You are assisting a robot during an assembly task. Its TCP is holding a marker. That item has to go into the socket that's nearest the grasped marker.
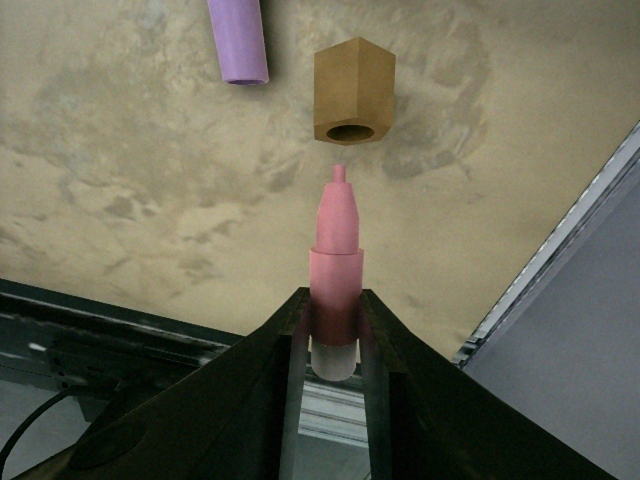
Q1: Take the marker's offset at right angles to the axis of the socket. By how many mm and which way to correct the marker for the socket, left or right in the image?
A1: 3.4 mm right
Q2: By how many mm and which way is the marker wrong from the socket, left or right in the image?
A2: 3.4 mm left
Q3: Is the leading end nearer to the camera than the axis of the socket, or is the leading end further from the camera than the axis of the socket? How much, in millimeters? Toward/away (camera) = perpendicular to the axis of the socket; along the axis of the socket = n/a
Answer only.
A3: 3.0 mm nearer
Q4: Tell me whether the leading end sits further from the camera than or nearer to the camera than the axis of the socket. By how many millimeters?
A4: 3.0 mm nearer
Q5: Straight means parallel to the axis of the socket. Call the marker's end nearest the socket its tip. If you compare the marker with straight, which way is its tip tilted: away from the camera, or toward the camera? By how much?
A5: Toward the camera, 3 degrees
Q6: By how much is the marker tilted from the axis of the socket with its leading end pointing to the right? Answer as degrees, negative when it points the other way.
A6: 1
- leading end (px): (339, 163)
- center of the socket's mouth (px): (350, 134)
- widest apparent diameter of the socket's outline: 48 px
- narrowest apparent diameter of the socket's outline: 16 px
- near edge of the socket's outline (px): (350, 124)
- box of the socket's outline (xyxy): [326, 124, 374, 141]
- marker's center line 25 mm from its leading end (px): (337, 233)
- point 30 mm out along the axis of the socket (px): (347, 217)
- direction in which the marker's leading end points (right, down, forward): [0.02, -0.99, -0.15]
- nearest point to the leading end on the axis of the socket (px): (349, 164)
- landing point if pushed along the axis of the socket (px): (340, 131)
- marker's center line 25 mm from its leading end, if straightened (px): (338, 233)
